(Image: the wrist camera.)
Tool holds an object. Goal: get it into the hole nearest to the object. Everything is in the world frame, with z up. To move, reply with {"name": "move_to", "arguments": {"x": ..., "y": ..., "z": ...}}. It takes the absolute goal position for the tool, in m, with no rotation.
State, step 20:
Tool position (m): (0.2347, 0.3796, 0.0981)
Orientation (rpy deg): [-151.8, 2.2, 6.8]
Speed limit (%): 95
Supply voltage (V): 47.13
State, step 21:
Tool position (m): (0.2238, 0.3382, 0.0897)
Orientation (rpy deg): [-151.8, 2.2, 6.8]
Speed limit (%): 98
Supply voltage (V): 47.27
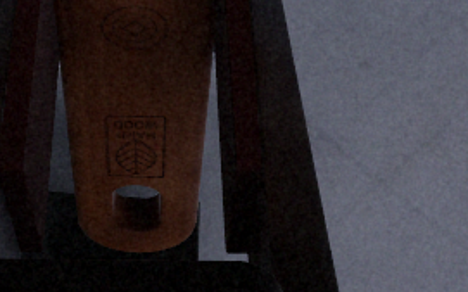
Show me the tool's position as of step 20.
(0.2347, 0.3796, 0.0981)
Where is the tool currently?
(0.2238, 0.3382, 0.0897)
